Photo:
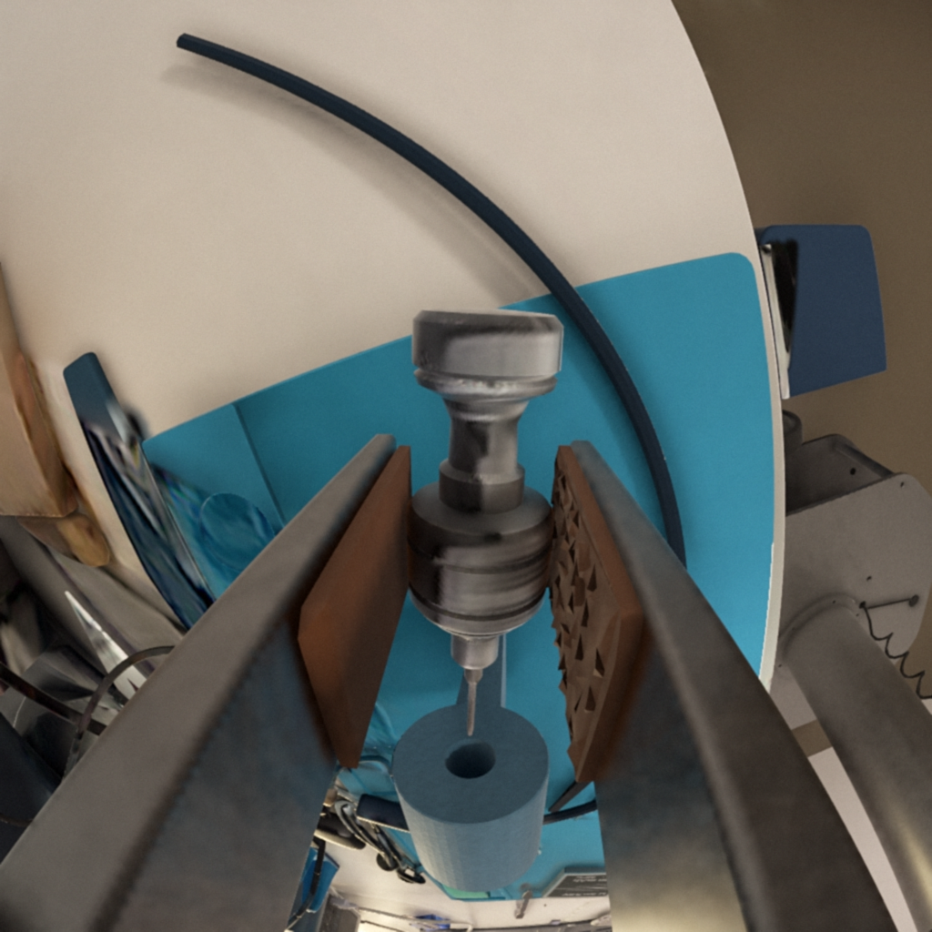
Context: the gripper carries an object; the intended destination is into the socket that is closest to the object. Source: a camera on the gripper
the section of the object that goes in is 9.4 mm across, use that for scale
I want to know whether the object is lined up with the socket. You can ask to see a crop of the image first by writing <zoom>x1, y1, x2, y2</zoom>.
<zoom>360, 580, 570, 790</zoom>
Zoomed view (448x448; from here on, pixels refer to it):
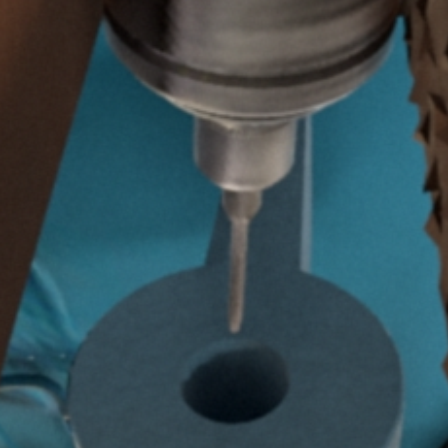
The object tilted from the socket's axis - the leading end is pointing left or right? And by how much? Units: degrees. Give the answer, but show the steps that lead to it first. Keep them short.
Leading end at x=234, y=330
30 mm back along its center line: x=245, y=136
If it were straight, that would be at x=218, y=136
The difference has a component of 27.1 px right
At about 10.83 px/mm, that's 27.1 / 10.83 = 2.5 mm
Its tail end leans asin(2.5 / 30) = 5° that way, so its leading end points left
Answer: left, 5 degrees
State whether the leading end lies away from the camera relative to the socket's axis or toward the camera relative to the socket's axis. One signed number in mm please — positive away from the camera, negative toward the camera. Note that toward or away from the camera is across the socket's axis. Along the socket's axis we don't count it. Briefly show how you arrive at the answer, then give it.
Leading end at x=234, y=330, socket at x=234, y=380
Gap along the axis ≈ 5.1 mm
Pushed straight in, it lands at x=236, y=356
Its miss has a component of 23.3 px away from the camera
Scale that way ≈ 6.82 px/mm
Offset = 23.3 / 6.82 = 3.4 mm
Answer: 3.4
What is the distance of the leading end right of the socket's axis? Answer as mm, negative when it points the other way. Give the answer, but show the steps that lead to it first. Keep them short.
Leading end at x=234, y=330, socket at x=234, y=380
Gap along the axis ≈ 5.1 mm
Pushed straight in, it lands at x=236, y=356
Its miss has a component of 3.7 px right
Scale that way ≈ 8.94 px/mm
Offset = 3.7 / 8.94 = 0.4 mm
Answer: 0.4
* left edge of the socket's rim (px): x=178, y=383
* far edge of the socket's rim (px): x=231, y=338
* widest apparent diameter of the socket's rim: 112 px
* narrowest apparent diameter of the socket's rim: 84 px
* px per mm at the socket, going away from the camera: 6.9
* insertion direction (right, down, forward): [0.05, 0.93, 0.35]
